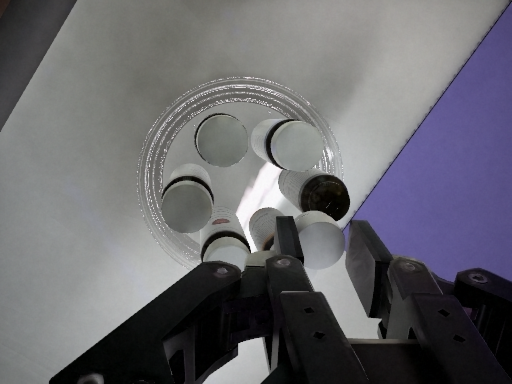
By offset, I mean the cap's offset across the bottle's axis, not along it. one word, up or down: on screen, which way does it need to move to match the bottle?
up
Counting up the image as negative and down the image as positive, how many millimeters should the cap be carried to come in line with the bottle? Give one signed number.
-10 mm
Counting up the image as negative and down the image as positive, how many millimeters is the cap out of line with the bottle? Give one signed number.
+10 mm
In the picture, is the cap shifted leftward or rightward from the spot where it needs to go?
It's shifted leftward.
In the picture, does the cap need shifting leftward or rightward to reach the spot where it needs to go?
It needs shifting rightward.
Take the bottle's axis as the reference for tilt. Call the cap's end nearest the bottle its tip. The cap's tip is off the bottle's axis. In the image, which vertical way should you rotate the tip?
Down
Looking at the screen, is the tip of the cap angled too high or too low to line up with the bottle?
Too high
